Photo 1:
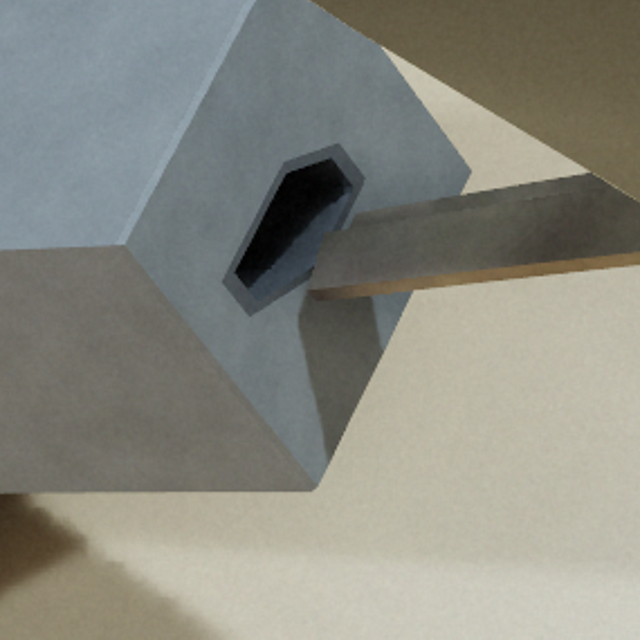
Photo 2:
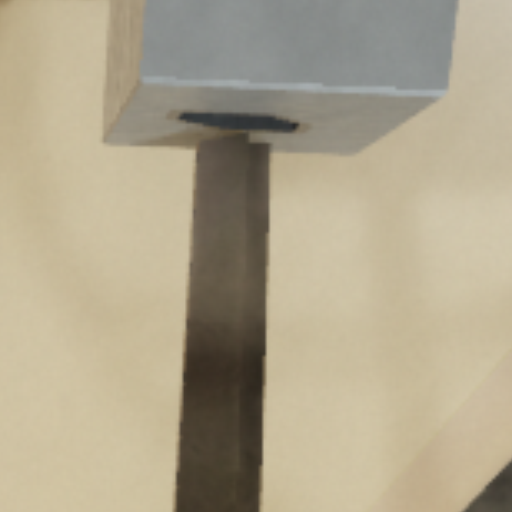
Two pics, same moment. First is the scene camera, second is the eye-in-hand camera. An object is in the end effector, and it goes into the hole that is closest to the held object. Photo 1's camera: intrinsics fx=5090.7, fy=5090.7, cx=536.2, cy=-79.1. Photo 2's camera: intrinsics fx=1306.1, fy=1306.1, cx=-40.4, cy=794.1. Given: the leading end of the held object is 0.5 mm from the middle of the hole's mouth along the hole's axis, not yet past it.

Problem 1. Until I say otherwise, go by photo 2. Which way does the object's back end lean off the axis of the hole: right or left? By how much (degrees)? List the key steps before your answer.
Leading end at (233, 135)
30 mm back along its center line: (224, 394)
If it were straight, that would be at (213, 396)
The difference has a component of 10.9 px right
At about 8.14 px/mm, that's 10.9 / 8.14 = 1.3 mm
Its back end leans asin(1.3 / 30) = 2° that way, so its leading end points left
Answer: 2 degrees right

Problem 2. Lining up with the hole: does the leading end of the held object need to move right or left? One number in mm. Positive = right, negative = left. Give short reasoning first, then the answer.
Leading end at (233, 135), hole at (239, 122)
Gap along the axis ≈ 0.5 mm
Pushed straight in, it lands at (234, 130)
Its miss has a component of 4.2 px left
Scale that way ≈ 8.6 px/mm
Offset = 4.2 / 8.6 = 0.5 mm
Answer: 0.5

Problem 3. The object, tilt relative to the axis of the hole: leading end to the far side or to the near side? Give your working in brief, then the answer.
If it were straight, the object would be seen about 78° from end-on
It's seen about 73° from end-on
Its back end leans 78 - 73 = 5° to the near side, so its leading end points to the far side
Answer: Far side

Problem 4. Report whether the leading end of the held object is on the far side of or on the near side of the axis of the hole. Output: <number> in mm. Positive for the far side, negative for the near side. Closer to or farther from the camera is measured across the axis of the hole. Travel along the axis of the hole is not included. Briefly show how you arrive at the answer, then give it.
Photo 2: leading end at (233, 135), hole at (239, 122)
Photo 1: leading end at (327, 258), hole at (295, 229)
Let g be the gap along the axis, d the offset away from photo 2's camera, and s the offset to the right in photo 2
s ≈ -0.5 mm
In photo 2 it looks 1.4 mm out along the axis: 0.98 g + 0.22 d = 1.4
In photo 1 it looks 2.4 mm across the axis (down is positive): 0.49 d - 0.87 s = 2.4
Solving: g = 0.5 mm, d = 4.0 mm
Answer: 4.0
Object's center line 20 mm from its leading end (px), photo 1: (523, 229)
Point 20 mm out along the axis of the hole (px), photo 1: (501, 220)
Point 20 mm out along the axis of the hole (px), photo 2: (224, 304)
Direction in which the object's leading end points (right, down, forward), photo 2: [0.00, -0.99, -0.16]
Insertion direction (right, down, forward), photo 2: [0.03, -0.97, -0.26]
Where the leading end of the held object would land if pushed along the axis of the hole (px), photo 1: (322, 258)

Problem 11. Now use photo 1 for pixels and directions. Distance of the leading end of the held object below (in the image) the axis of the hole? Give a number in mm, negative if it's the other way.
2.3
